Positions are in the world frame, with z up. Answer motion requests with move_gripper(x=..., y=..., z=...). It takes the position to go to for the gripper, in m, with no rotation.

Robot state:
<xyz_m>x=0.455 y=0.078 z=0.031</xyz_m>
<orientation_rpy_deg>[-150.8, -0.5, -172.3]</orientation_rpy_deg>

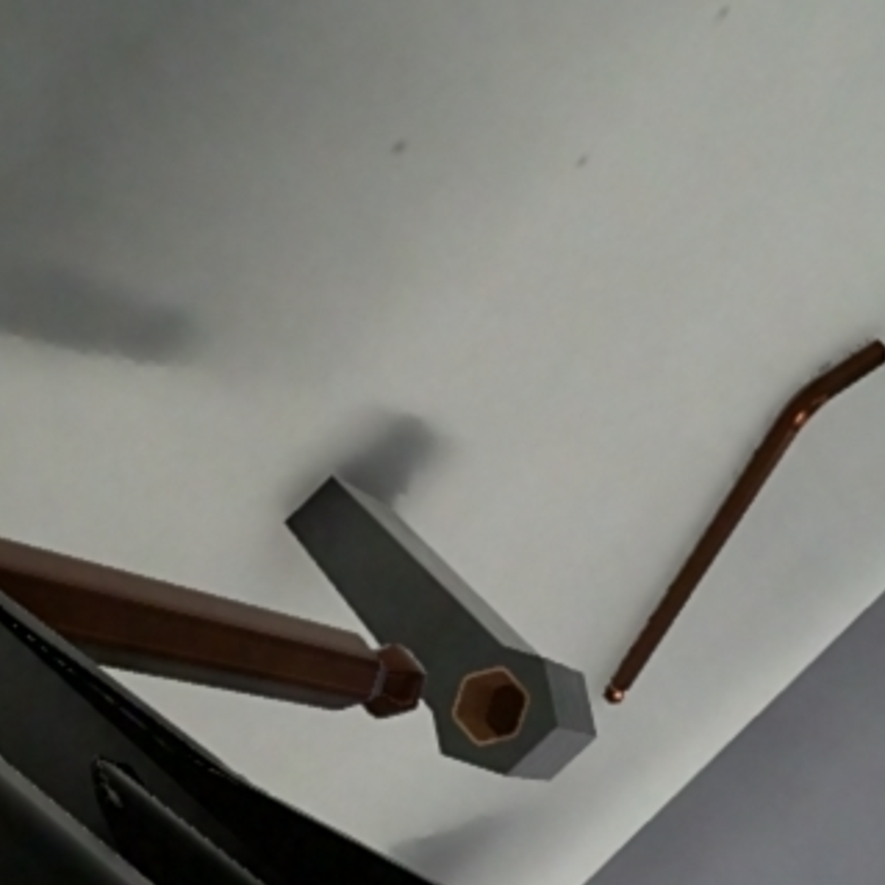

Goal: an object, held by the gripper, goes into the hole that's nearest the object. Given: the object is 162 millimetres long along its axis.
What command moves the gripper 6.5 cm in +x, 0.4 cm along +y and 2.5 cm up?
move_gripper(x=0.520, y=0.082, z=0.056)

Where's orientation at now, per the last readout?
[-150.8, -0.5, -172.3]
